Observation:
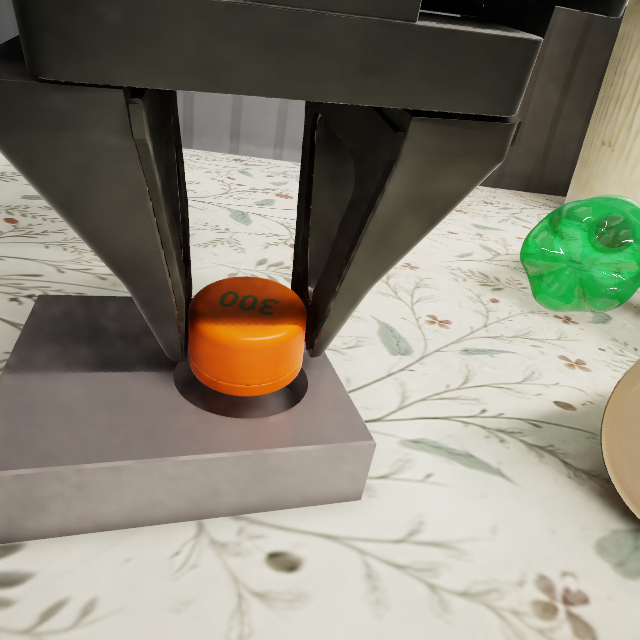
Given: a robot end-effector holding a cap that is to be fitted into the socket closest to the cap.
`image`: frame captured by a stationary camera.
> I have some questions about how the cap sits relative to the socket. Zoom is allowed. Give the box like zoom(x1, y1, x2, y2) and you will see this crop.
zoom(130, 220, 350, 440)
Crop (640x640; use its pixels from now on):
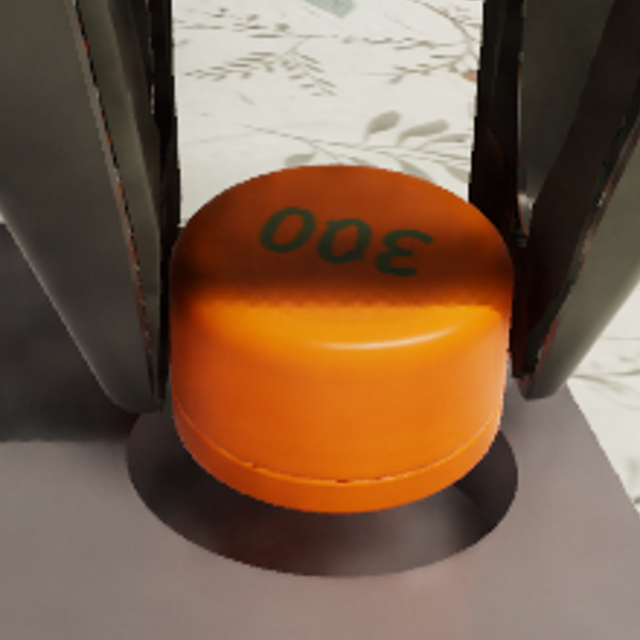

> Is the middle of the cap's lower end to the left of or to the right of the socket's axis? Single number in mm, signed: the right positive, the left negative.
+0.6

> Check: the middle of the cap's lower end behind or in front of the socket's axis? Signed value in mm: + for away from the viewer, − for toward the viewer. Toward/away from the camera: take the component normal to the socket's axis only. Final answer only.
+1.9

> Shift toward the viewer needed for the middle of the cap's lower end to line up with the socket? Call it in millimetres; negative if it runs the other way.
+1.9

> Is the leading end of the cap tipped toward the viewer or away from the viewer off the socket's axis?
Away

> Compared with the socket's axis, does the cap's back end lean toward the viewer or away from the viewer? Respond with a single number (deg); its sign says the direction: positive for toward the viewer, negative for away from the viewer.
+9
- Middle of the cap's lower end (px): (339, 398)
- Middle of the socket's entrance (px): (327, 453)
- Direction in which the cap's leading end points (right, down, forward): [-0.12, 0.80, 0.59]
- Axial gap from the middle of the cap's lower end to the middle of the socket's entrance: 5.0 mm
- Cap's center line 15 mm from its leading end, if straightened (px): (355, 255)
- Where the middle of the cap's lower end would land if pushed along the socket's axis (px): (335, 442)
